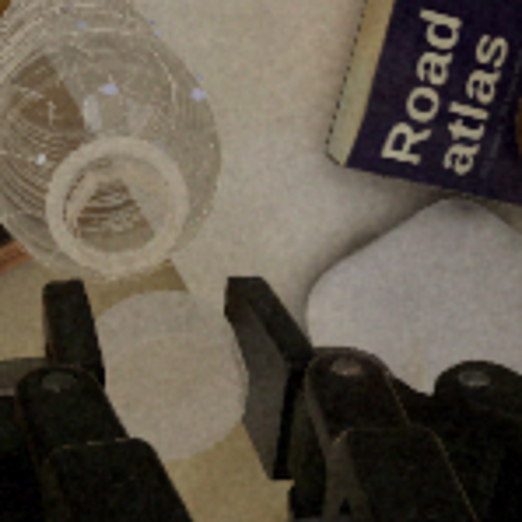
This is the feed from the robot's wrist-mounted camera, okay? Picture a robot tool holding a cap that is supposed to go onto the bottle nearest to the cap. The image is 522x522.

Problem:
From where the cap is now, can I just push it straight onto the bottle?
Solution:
Not yet. Swing the cap's tail end 5.8 degrees towards the camera, pivoting on its leading end. Shift the cap 11.6 mm towards the camera. Then guide it straight on.

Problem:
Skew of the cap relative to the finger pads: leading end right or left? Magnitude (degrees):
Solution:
Right, 0.6 degrees
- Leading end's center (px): [157, 357]
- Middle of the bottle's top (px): [123, 228]
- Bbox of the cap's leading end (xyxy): [78, 289, 235, 418]
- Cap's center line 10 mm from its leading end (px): [165, 391]
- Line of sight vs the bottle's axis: 23.5 degrees
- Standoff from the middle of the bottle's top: 34.1 mm
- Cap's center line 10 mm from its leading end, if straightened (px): [165, 386]
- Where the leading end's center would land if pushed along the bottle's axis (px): [135, 276]
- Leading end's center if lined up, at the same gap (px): [145, 302]
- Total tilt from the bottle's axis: 5.9 degrees
